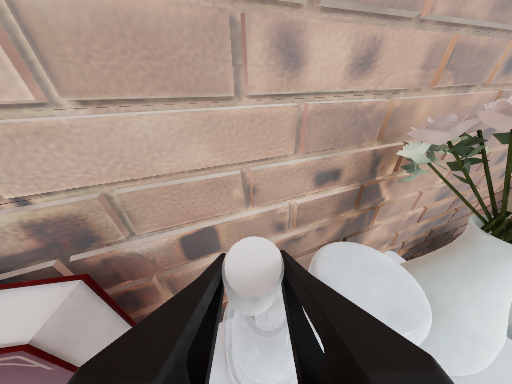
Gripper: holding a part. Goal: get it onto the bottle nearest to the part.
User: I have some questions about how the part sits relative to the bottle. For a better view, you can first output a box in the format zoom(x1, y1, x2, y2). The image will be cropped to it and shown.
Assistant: zoom(170, 210, 310, 350)
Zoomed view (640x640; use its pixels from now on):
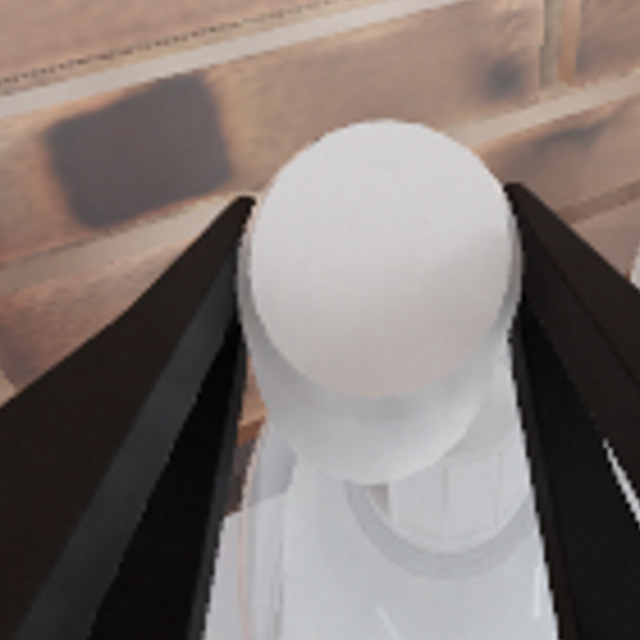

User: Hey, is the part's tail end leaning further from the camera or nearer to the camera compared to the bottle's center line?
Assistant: Nearer

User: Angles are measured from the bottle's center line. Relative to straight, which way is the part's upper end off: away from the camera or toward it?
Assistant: Its upper end is off toward the camera.

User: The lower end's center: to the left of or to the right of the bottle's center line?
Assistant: Left

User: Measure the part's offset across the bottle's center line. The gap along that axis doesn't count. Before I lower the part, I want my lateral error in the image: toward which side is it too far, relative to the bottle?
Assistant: The left.

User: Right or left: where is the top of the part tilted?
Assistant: right

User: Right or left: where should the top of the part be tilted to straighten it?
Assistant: left

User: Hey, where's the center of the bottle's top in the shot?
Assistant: [444, 347]

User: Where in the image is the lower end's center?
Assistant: [376, 327]

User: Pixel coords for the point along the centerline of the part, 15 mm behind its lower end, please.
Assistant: [378, 288]

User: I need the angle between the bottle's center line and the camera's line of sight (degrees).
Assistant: 28

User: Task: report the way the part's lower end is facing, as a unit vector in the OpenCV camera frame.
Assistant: [-0.03, 0.74, 0.67]

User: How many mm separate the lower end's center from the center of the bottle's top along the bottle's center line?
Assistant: 5.7 mm

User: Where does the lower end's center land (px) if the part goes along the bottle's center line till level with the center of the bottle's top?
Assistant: [378, 348]
